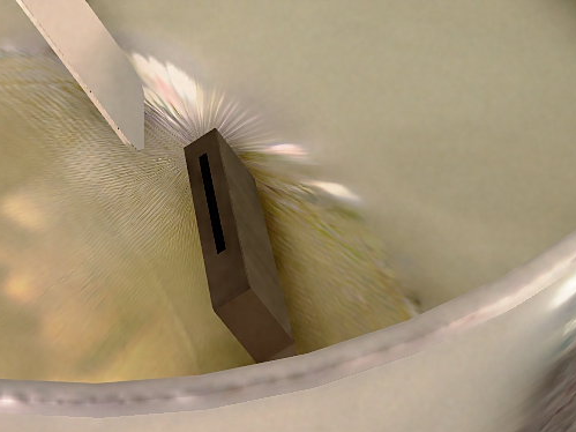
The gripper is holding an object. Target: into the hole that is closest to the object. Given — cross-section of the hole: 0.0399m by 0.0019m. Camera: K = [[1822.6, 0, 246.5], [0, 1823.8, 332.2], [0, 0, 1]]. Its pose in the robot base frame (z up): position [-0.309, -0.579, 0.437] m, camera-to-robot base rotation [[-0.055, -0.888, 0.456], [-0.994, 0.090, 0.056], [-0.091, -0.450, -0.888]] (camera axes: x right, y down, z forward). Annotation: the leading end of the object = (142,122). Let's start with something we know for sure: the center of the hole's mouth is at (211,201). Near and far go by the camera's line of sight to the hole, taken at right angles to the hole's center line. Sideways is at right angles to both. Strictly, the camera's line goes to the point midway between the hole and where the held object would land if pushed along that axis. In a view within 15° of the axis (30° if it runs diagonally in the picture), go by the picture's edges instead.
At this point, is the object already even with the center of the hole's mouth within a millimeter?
No

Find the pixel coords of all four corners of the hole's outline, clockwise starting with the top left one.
(198,157), (206,152), (225,249), (217,254)

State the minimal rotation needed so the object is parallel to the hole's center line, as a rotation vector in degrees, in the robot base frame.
[0, -2, 1]

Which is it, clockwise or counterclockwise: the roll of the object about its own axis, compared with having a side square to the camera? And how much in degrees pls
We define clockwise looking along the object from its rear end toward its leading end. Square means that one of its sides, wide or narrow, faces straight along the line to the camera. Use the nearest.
16° clockwise

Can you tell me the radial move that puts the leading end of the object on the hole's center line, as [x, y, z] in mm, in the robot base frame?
[-25.6, -11.2, 18.7]

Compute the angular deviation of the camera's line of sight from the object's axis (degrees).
69

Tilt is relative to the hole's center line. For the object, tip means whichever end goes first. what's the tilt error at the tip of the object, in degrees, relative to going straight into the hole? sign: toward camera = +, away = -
+2°

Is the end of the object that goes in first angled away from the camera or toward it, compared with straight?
toward

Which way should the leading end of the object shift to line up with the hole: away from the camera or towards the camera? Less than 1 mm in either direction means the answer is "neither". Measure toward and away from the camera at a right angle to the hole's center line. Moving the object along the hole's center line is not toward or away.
Towards

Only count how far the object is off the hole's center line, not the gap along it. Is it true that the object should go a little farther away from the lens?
No

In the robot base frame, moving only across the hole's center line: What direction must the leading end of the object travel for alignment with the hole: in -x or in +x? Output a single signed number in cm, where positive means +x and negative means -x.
-2.56

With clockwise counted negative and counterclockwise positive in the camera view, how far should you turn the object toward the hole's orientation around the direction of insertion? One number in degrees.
+3°

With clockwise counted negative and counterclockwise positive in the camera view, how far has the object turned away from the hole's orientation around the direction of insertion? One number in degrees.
-3°

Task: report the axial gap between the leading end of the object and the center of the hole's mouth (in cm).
0.82

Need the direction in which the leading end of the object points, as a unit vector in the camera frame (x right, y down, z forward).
[0.53, 0.70, 0.48]

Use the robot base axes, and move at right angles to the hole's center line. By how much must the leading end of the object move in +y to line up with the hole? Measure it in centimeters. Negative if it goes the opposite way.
-1.12

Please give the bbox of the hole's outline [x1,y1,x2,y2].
[198, 152, 225, 254]

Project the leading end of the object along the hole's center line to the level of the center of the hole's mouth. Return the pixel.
(164,149)

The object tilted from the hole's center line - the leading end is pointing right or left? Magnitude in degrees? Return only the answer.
2° left
